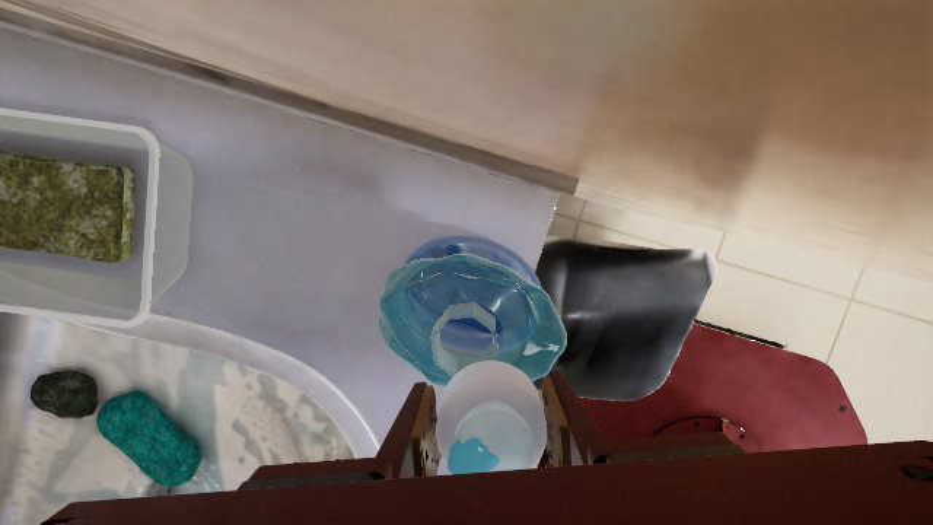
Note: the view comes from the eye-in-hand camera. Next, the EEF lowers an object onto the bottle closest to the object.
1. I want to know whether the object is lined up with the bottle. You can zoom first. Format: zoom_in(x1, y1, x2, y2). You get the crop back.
zoom_in(360, 255, 630, 525)
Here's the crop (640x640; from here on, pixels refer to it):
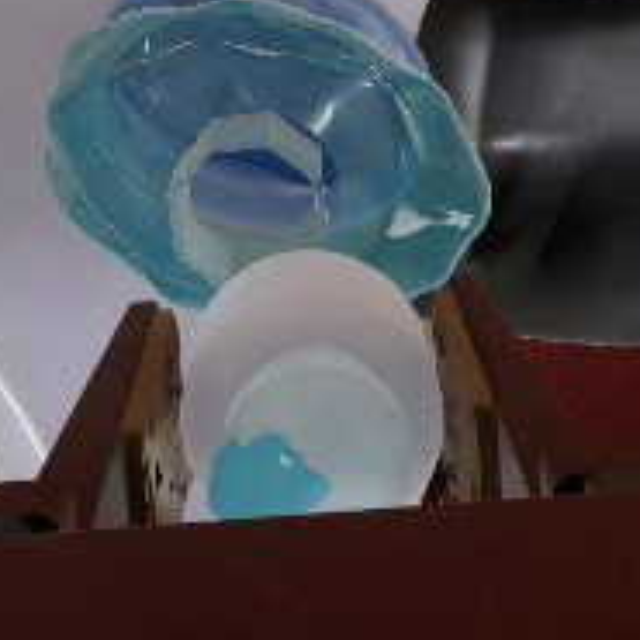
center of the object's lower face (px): (310, 367)
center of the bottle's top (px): (248, 217)
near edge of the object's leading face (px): (314, 249)
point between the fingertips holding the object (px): (310, 382)
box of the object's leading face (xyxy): [191, 250, 429, 484]
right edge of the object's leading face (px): (430, 373)
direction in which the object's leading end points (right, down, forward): [0.03, -0.06, 1.00]
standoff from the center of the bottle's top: 34.8 mm
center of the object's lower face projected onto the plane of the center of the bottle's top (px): (307, 282)
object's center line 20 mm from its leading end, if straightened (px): (312, 433)
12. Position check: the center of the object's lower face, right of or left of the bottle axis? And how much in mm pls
right, 9.5 mm
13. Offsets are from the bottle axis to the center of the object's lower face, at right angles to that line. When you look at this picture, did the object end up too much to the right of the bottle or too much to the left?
right
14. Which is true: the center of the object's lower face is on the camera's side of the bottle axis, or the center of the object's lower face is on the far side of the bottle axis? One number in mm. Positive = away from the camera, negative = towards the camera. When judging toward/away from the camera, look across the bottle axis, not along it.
+9.9
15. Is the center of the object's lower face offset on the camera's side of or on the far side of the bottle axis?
far side
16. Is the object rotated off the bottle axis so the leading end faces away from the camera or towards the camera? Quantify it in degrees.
away, 4 deg
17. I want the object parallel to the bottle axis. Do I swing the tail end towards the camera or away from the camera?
away
